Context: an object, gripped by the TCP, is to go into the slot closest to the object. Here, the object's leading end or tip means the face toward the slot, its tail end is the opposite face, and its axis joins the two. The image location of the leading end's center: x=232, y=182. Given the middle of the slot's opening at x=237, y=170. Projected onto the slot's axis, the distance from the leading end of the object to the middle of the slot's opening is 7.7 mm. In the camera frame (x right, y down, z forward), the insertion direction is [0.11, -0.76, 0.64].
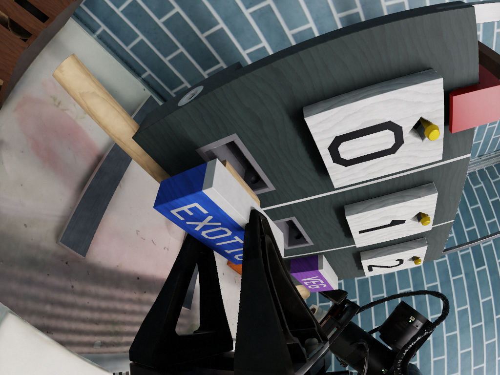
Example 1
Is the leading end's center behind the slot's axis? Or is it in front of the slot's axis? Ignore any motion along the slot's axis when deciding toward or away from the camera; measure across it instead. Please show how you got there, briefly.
Leading end at x=232, y=182, slot at x=237, y=170
Gap along the axis ≈ 7.7 mm
Pushed straight in, it lands at x=233, y=173
Its miss has a component of 3.6 px away from the viewer
Scale that way ≈ 1.1 px/mm
Offset = 3.6 / 1.1 = 3.3 mm
Answer: behind
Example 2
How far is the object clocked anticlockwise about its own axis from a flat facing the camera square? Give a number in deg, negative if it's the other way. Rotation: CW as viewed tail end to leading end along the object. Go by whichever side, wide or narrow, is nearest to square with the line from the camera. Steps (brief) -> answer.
Across its leading end, its midline runs from x=220, y=186 to x=243, y=179
Square to the camera, that would run from x=218, y=181 to x=245, y=184
So it's rolled about 35° anticlockwise
Answer: 35
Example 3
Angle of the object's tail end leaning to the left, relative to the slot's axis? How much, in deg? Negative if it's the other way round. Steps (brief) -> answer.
Leading end at x=232, y=182
30 mm back along its center line: x=227, y=226
If it were straight, that would be at x=223, y=225
The difference has a component of 4.7 px to the right
At about 1.9 px/mm, that's 4.7 / 1.9 = 2.5 mm
Its tail end leans asin(2.5 / 30) = 5° that way, so its leading end points to the left
Answer: -5
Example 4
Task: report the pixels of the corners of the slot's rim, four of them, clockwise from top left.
x=204, y=152, x=233, y=140, x=268, y=187, x=241, y=194
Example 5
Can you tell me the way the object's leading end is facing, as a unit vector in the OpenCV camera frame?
[0.03, -0.78, 0.62]
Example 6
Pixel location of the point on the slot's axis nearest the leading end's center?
x=235, y=180
